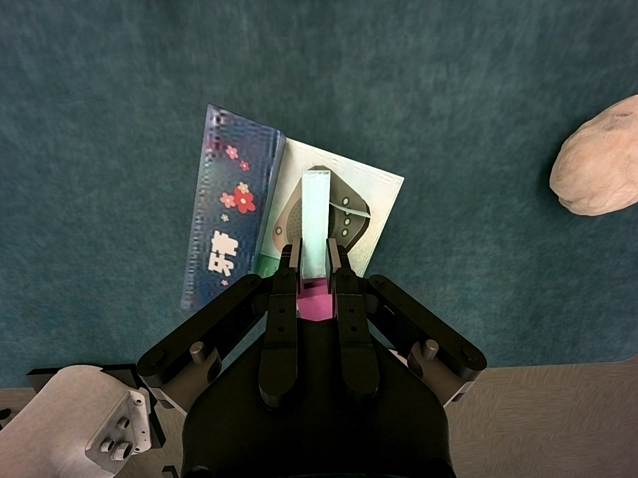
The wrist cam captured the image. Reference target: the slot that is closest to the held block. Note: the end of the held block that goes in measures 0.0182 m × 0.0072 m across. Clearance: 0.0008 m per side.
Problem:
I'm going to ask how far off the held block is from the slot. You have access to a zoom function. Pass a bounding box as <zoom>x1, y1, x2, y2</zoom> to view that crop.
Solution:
<zoom>250, 200, 370, 320</zoom>
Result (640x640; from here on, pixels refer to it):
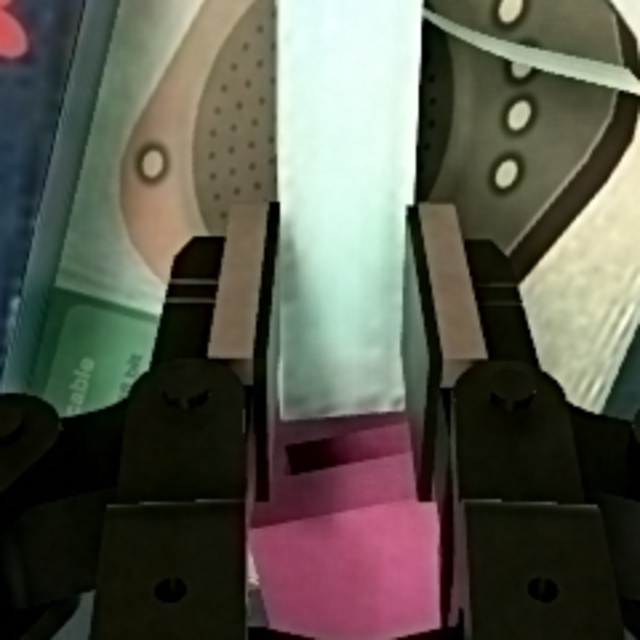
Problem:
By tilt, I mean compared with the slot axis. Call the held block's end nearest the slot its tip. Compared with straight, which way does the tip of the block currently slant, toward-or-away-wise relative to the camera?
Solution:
Away from the camera
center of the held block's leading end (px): (340, 407)
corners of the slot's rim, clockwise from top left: (284, 446), (413, 421), (419, 450), (283, 476)
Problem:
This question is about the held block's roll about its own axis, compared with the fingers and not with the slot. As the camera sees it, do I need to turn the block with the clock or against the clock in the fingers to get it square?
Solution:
with
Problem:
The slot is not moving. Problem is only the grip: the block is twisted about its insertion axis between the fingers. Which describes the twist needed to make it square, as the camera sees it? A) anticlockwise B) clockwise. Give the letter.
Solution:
B
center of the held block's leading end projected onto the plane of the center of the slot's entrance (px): (348, 441)
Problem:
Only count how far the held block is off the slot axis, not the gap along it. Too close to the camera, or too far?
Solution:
Too far.
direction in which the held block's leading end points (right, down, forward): [-0.02, 0.94, 0.33]
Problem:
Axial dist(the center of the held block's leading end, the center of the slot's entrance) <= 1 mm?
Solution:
no
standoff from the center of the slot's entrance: 5.9 mm
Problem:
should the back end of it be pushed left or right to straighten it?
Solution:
left
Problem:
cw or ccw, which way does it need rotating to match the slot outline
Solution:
cw
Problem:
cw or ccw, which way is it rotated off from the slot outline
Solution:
ccw
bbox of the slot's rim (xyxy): [283, 421, 419, 476]
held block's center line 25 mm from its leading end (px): (342, 249)
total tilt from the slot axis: 12°
